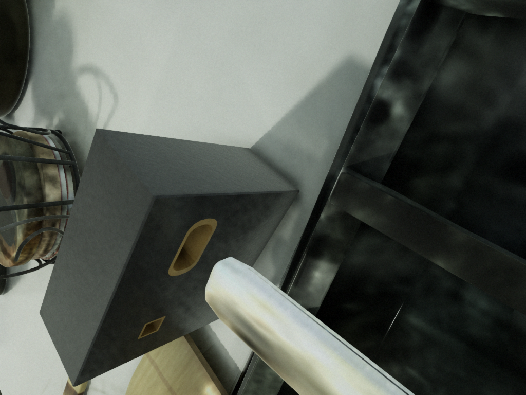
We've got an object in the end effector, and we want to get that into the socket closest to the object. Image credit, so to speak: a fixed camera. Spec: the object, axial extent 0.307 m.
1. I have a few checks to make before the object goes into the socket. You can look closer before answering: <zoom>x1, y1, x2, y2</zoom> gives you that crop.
<zoom>60, 95, 360, 395</zoom>
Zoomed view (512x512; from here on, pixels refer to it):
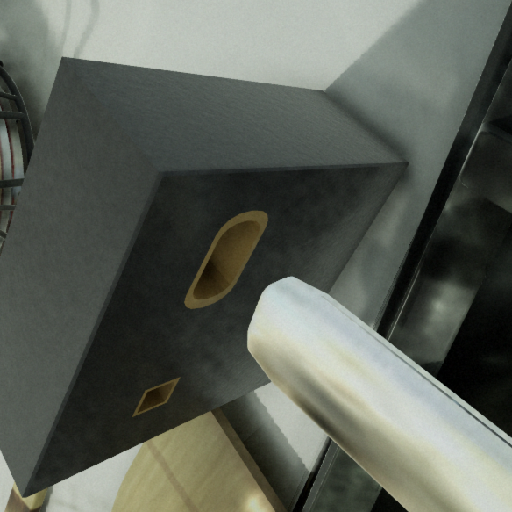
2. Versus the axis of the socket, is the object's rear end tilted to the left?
no
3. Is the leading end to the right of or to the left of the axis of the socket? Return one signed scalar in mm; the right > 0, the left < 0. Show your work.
Leading end at [264, 308], socket at [226, 261]
Gap along the axis ≈ 12.9 mm
Pushed straight in, it lands at [225, 261]
Its miss has a component of 1.0 px to the left
Scale that way ≈ 5.22 px/mm
Offset = 1.0 / 5.22 = 0.2 mm
Answer: -0.2
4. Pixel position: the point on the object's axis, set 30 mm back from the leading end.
[390, 414]
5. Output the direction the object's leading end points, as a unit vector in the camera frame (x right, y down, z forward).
[-0.75, -0.47, 0.46]
